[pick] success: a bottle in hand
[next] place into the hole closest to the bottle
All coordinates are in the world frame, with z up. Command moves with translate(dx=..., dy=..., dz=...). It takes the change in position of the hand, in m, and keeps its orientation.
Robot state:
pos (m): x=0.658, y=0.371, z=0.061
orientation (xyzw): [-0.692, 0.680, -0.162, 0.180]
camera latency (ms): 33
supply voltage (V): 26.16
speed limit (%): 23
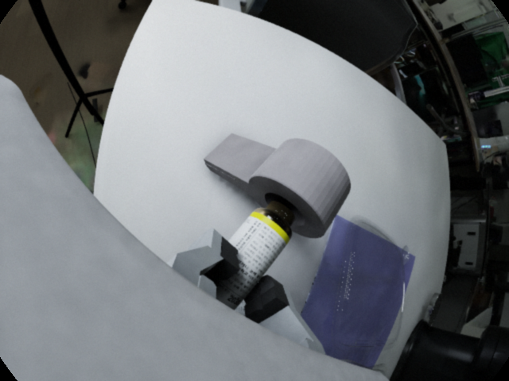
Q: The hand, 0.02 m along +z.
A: translate(dx=0.000, dy=0.000, dz=0.020)
